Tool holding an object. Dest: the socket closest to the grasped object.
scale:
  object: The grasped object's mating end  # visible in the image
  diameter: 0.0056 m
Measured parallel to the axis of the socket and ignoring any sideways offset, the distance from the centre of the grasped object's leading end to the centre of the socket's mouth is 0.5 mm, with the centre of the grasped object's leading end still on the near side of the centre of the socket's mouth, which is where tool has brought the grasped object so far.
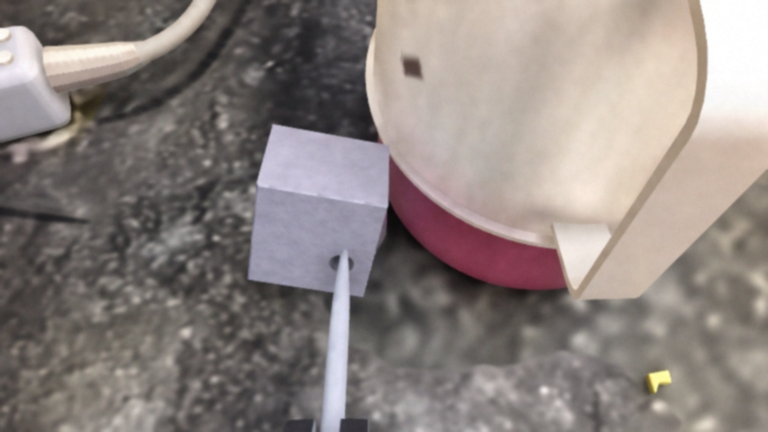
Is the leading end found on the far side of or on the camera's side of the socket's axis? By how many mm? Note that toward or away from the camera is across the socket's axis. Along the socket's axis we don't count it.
Camera's side, 5.9 mm

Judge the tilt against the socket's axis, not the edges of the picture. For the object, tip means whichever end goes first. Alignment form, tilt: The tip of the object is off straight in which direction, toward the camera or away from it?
The tip is off straight by 2° toward the camera.

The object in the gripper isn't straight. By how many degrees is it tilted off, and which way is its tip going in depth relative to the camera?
2°, tip toward the camera

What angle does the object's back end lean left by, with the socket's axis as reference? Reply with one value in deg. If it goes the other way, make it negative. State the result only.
-1

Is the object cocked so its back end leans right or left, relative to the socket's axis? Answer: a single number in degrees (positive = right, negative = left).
1
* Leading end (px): (344, 252)
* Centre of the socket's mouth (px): (341, 263)
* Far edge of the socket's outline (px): (340, 271)
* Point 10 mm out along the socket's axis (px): (339, 285)
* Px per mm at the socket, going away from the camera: 2.1
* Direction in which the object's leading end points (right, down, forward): [0.00, -0.68, 0.73]
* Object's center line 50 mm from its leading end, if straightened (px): (332, 379)
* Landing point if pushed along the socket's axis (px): (344, 251)
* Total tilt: 2°
